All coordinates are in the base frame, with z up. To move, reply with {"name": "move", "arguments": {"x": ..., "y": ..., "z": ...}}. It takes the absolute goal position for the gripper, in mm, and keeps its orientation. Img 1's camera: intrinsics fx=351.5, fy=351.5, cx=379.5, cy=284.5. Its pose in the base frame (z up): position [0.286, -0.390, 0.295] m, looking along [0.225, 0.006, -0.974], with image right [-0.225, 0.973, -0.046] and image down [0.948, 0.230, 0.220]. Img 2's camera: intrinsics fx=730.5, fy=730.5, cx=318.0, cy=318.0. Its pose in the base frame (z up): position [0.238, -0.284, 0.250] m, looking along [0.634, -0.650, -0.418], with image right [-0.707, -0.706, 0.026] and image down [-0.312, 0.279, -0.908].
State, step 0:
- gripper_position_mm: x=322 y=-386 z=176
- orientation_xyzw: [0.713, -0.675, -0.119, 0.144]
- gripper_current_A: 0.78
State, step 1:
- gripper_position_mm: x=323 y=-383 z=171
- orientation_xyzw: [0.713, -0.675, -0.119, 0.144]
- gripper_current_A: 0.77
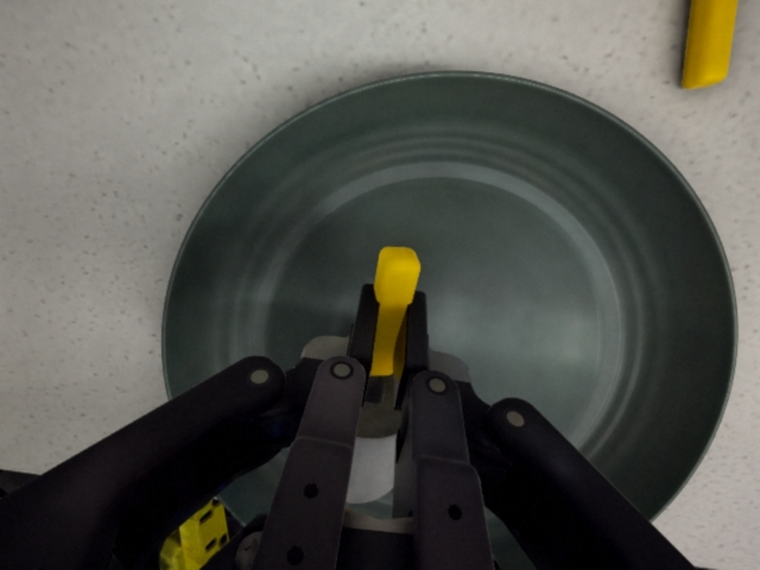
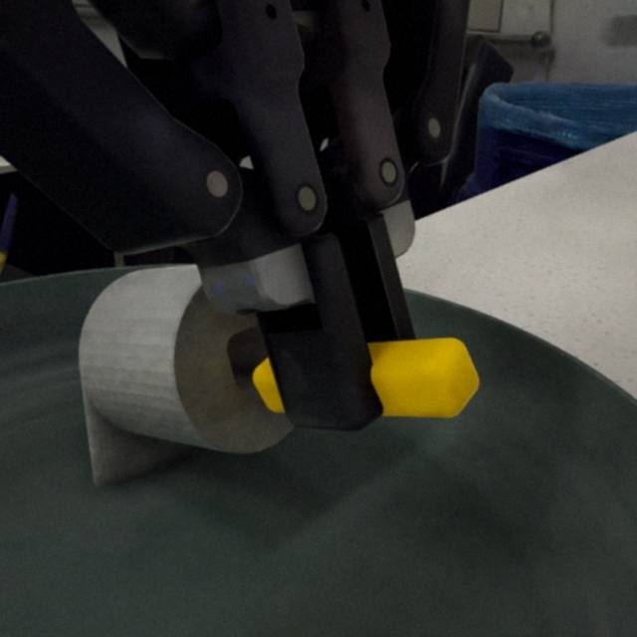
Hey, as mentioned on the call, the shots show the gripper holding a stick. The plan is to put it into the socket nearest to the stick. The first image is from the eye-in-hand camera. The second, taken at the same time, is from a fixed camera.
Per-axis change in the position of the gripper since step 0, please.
x=1 y=3 z=-5
